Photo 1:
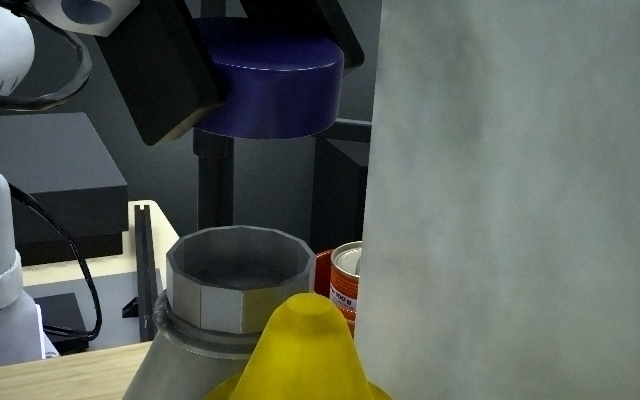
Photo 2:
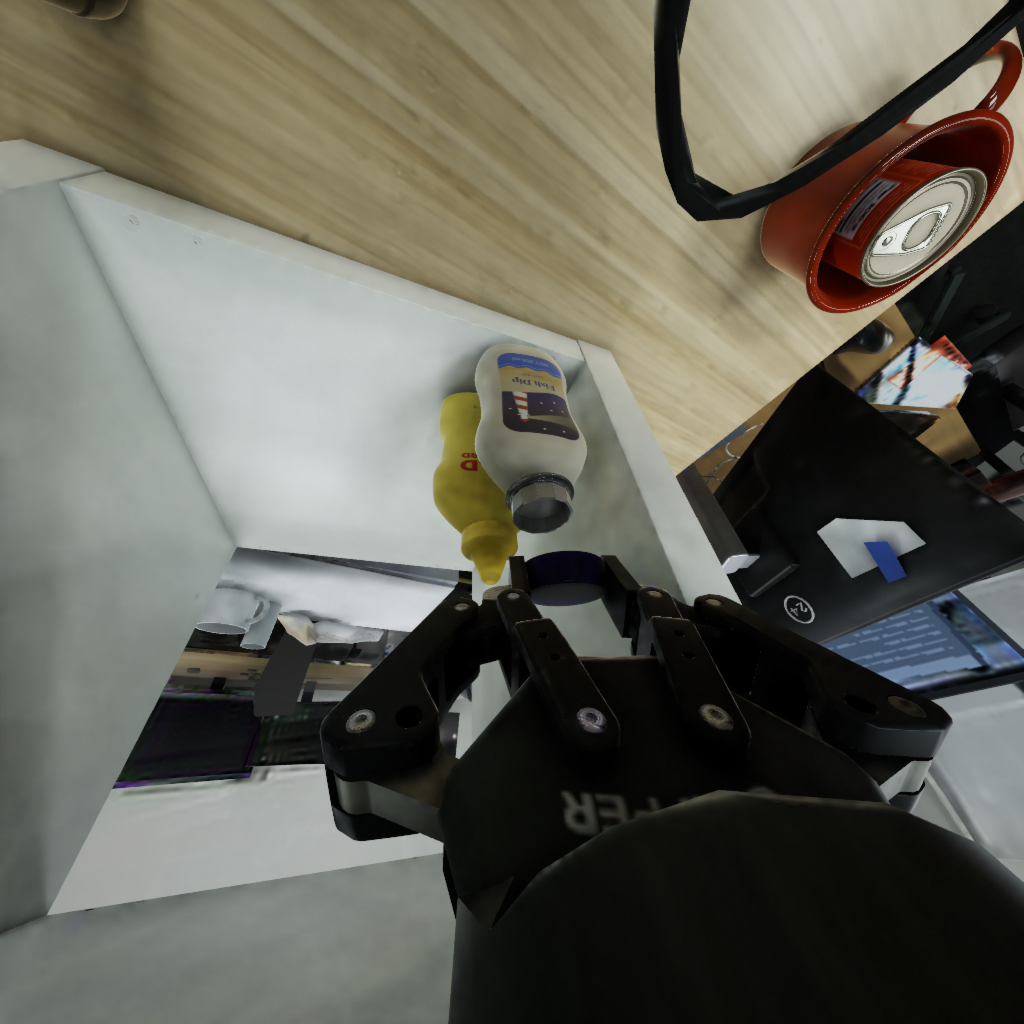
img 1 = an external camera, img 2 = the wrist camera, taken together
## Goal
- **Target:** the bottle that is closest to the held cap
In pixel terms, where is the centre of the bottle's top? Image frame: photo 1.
[242, 254]
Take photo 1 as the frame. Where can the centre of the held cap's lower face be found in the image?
[248, 103]
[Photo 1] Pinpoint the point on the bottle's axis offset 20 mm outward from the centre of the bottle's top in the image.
[243, 173]
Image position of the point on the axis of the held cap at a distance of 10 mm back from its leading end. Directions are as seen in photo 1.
[252, 60]
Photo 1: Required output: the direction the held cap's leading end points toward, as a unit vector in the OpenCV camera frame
[-0.13, 0.88, 0.46]
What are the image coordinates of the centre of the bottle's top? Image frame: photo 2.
[542, 516]
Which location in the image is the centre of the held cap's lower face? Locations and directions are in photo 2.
[561, 567]
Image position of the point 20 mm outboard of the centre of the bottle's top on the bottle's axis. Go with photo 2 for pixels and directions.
[547, 546]
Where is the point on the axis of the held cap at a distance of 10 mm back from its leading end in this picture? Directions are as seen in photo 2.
[564, 587]
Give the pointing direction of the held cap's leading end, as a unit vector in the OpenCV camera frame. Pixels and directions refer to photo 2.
[-0.02, -0.86, 0.51]
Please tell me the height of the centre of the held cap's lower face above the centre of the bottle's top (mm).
34.4 mm
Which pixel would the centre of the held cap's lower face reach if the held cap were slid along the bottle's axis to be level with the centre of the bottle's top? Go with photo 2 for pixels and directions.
[551, 512]
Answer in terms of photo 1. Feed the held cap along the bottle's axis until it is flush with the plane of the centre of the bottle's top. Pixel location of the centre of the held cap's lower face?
[244, 243]
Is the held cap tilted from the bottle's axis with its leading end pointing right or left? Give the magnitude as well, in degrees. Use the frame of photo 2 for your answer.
right, 4 degrees
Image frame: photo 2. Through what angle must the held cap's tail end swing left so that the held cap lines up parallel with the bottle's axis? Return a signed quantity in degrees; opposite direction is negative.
-4
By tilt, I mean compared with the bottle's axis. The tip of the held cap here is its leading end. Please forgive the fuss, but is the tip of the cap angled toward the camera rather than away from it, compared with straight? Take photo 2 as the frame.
Yes
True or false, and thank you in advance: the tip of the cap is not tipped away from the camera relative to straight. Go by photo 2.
True
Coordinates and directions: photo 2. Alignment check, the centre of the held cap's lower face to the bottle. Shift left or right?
left
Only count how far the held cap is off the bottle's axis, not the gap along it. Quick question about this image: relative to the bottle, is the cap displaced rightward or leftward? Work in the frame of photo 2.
It's displaced rightward.
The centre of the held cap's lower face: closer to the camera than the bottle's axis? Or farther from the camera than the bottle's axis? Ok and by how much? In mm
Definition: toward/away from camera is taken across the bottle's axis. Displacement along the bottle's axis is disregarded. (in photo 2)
closer, 2.6 mm
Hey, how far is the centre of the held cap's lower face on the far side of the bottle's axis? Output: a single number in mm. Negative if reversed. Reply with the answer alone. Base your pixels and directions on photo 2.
-2.6
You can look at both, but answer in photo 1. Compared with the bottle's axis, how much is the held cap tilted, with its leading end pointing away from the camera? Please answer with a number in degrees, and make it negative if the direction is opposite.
7
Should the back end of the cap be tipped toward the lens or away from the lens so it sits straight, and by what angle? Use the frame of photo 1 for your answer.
Away from the lens, 7°
